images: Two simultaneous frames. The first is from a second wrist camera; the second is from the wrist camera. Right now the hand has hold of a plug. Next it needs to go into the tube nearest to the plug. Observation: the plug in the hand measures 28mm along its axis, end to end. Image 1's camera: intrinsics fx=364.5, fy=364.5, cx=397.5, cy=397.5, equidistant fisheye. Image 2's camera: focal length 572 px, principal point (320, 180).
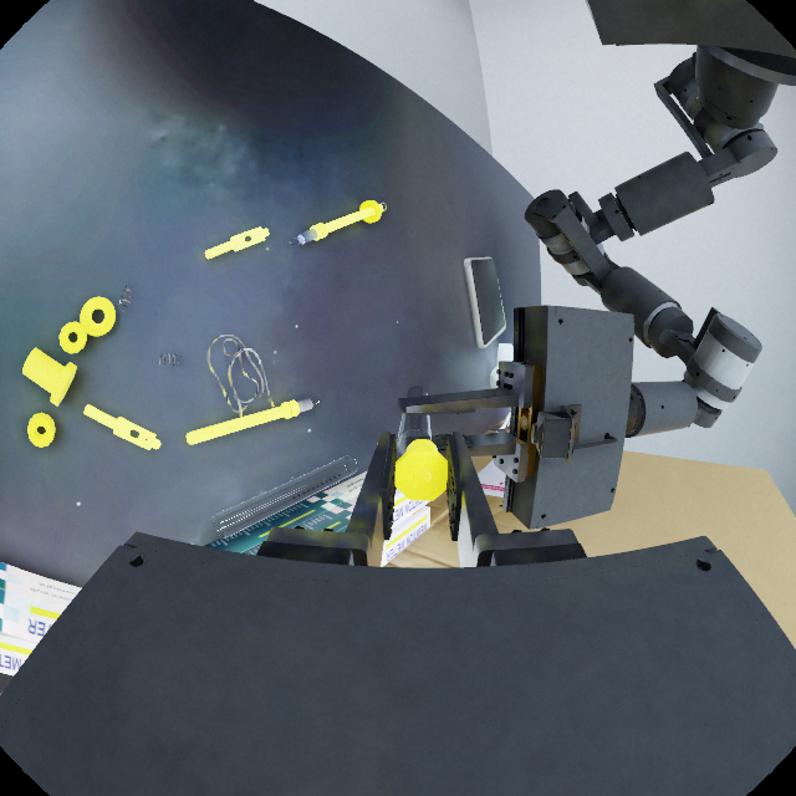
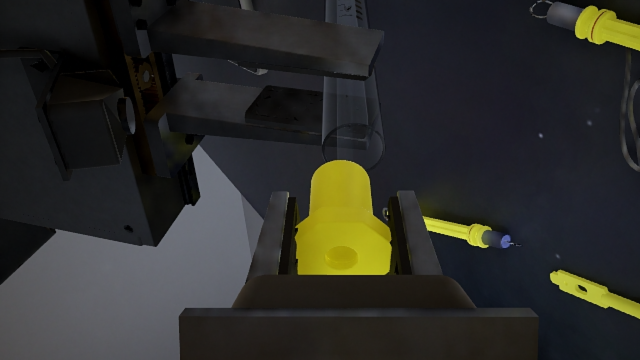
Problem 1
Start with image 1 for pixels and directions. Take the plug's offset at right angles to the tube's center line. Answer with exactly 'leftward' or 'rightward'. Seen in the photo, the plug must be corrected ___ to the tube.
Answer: leftward
